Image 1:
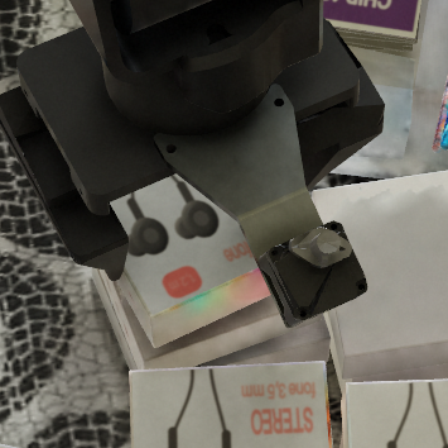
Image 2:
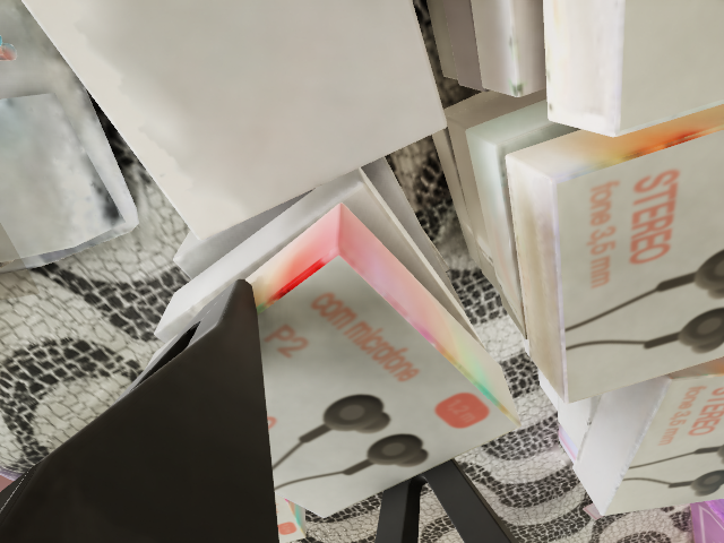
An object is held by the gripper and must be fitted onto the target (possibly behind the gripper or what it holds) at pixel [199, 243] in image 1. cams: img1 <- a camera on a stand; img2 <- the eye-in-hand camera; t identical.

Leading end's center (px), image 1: [199, 235]
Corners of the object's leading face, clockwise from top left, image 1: [71, 202], [241, 127], [330, 268], [154, 349]
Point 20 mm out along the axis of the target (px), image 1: [200, 220]
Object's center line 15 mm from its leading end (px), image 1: [197, 214]
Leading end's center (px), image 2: [332, 358]
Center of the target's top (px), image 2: [331, 343]
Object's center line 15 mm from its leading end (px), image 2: [330, 399]
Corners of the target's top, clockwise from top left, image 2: [153, 335], [363, 182], [484, 349], [310, 452]
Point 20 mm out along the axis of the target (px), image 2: [335, 389]
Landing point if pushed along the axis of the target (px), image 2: [331, 343]
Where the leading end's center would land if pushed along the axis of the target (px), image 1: [199, 243]

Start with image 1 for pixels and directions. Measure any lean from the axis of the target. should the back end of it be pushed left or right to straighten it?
right

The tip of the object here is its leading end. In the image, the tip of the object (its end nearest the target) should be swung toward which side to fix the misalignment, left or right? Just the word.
left

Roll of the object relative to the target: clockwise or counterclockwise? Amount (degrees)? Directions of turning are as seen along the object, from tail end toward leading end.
6 deg counterclockwise

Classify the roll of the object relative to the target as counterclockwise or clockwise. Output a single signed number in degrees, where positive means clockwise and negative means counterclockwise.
-6

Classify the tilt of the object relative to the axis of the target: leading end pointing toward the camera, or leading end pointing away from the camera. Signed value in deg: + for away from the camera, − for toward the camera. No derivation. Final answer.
-7

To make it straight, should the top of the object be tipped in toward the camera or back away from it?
It should be tipped 7 degrees in toward the camera.

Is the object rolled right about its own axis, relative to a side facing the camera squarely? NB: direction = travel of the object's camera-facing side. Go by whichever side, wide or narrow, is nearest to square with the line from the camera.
Yes

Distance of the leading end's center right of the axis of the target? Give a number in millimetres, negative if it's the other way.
-0.2
